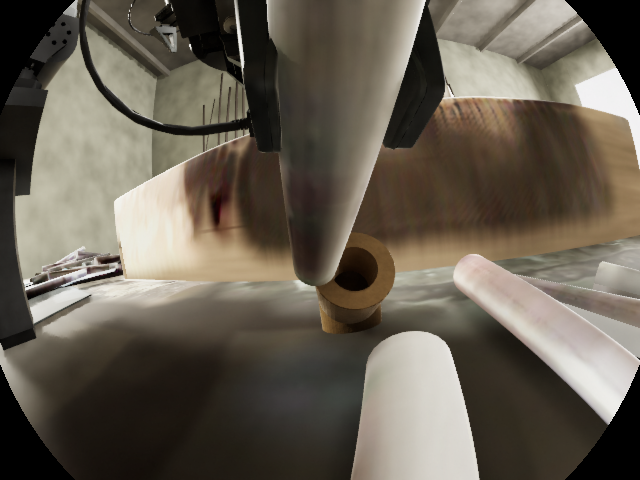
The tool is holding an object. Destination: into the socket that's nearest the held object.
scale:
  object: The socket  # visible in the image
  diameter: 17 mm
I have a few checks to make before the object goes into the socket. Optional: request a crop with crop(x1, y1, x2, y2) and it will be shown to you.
crop(220, 80, 450, 310)
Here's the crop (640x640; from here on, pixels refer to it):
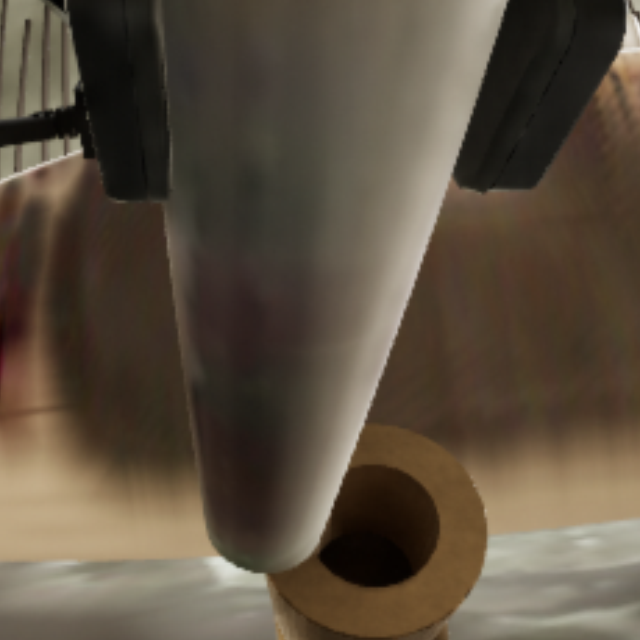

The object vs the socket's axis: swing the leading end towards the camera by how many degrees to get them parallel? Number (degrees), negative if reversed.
-4

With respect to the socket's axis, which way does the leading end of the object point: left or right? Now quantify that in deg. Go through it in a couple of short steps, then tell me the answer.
Leading end at (263, 522)
50 mm back along its center line: (310, 102)
If it were straight, that would be at (191, 132)
The difference has a component of 113.5 px right
At about 19.61 px/mm, that's 113.5 / 19.61 = 5.8 mm
Its tail end leans asin(5.8 / 50) = 7° that way, so its leading end points left
Answer: left, 7°

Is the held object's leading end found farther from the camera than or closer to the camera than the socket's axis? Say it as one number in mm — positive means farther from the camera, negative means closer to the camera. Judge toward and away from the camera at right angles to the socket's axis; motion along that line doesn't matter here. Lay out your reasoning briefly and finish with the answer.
Leading end at (263, 522), socket at (374, 523)
Gap along the axis ≈ 9.8 mm
Pushed straight in, it lands at (269, 551)
Its miss has a component of 29.9 px closer to the camera
Scale that way ≈ 7.37 px/mm
Offset = 29.9 / 7.37 = 4.1 mm
Answer: -4.1
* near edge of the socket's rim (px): (374, 588)
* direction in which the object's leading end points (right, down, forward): [-0.07, 0.53, 0.84]
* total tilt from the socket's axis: 8°
